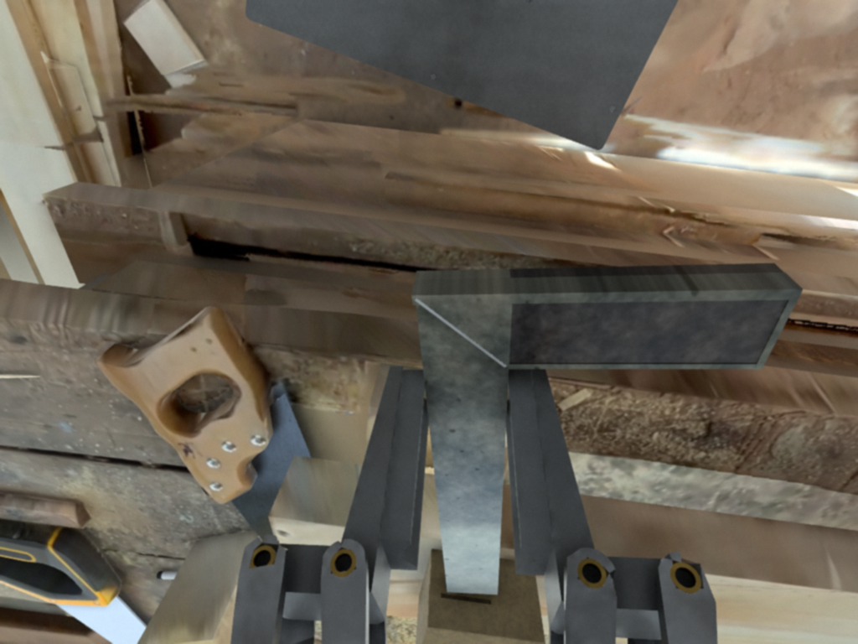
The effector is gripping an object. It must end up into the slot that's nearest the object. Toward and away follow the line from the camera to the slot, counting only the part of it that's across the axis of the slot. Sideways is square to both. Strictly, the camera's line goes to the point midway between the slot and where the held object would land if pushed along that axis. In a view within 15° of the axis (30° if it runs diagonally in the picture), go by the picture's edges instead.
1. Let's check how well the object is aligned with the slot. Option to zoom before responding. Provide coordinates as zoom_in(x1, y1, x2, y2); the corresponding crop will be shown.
zoom_in(420, 470, 590, 640)
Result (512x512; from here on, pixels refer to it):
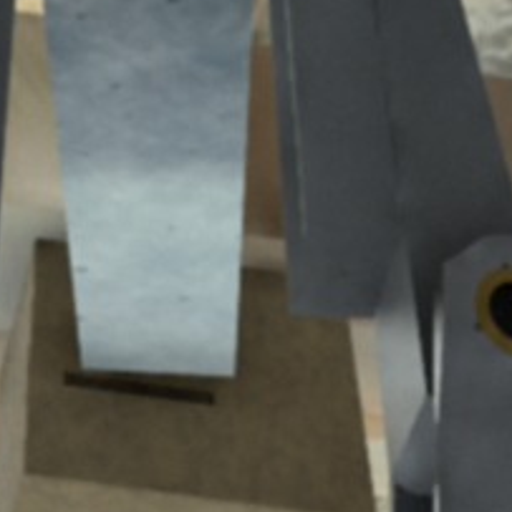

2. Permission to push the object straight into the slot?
No. Swing the object's rear end 9° right and 10° away from the camera, pivoting on its leading end. Shift the object 1.8 mm left. Then guide it straight in.
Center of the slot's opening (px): [139, 388]
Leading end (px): [158, 367]
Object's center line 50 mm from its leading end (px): [153, 233]
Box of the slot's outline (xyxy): [63, 371, 214, 405]
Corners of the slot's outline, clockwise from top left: [63, 371], [213, 392], [214, 405], [63, 385]
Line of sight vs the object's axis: 22°
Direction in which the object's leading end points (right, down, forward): [0.07, 0.79, 0.60]
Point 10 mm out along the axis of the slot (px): [149, 360]
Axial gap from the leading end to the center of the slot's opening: 8.5 mm
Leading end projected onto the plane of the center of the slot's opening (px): [148, 391]
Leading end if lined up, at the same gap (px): [147, 365]
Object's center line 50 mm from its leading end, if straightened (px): [219, 209]
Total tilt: 13°
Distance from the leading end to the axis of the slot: 1.9 mm
